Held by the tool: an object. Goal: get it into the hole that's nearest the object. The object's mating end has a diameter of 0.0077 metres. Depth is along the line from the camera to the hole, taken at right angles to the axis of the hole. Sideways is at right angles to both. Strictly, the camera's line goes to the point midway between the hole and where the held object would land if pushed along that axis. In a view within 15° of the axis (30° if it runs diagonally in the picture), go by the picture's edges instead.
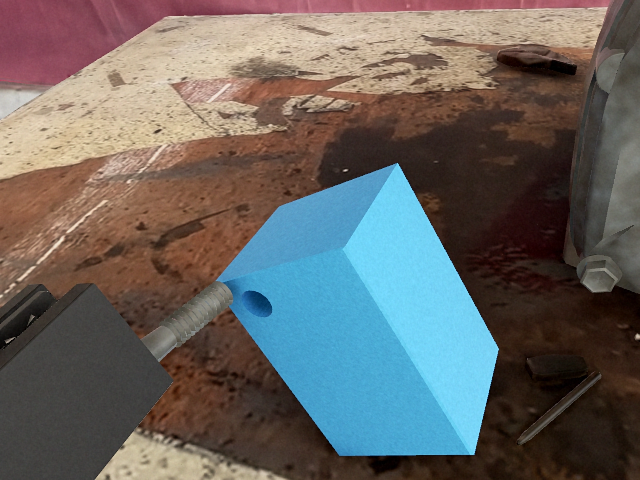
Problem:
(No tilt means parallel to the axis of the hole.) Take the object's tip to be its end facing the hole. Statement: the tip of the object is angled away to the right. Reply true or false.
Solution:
true
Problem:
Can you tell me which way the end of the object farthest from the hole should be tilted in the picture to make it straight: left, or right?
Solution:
Right
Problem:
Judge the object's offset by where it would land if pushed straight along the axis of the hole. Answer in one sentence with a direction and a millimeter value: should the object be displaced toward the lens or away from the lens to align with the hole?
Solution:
It should be displaced 1.0 mm away from the lens.
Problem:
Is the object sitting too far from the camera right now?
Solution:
No
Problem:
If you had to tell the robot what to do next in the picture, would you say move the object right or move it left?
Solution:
I'd say move it right.
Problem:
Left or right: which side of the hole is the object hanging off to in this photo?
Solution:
left
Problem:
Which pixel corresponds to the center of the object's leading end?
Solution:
(222, 293)
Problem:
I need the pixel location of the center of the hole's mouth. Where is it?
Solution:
(256, 304)
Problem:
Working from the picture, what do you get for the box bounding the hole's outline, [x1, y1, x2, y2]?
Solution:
[241, 290, 272, 317]
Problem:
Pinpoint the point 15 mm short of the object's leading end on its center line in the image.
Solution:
(182, 324)
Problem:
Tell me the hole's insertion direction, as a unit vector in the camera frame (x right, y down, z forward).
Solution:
[0.39, -0.56, 0.73]
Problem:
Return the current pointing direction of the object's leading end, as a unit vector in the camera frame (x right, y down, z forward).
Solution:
[0.55, -0.46, 0.70]
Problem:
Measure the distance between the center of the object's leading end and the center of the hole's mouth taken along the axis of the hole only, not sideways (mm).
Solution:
4.9
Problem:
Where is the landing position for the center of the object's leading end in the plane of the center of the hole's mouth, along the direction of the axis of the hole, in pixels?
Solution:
(231, 282)
